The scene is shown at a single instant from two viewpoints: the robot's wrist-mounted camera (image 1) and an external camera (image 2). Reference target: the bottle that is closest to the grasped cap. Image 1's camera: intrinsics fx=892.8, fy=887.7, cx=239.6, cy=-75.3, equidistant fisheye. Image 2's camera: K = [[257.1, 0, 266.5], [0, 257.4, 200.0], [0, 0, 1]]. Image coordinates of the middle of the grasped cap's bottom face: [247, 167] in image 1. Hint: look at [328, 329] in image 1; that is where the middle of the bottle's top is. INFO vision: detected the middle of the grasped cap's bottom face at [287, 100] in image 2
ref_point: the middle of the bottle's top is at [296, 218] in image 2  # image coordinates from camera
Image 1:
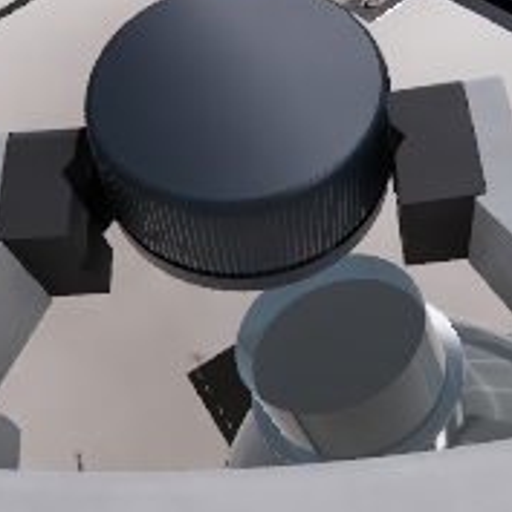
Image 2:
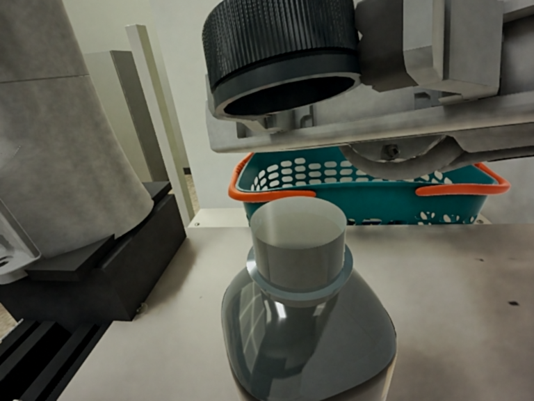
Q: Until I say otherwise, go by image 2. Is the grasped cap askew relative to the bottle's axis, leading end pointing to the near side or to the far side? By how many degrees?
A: 17.3° to the near side
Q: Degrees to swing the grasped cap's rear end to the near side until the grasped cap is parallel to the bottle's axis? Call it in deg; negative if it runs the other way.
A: 17.3
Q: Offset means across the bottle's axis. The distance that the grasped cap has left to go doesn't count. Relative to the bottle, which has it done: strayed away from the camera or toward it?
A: toward
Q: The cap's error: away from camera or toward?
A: Toward the camera.
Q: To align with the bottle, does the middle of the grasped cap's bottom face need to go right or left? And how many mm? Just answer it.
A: 1.2 mm right
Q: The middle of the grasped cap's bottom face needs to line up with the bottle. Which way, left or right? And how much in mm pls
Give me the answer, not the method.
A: 1.2 mm right
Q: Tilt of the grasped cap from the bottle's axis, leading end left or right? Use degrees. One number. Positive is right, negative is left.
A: 7.2
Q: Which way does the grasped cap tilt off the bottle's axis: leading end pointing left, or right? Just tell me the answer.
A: Right
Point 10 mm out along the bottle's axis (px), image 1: [309, 296]
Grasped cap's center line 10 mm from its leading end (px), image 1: [240, 123]
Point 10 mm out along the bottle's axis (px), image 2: [295, 192]
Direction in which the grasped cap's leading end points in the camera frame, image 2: [0.19, 0.97, 0.17]
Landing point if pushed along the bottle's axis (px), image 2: [293, 220]
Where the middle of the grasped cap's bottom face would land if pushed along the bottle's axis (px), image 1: [329, 320]
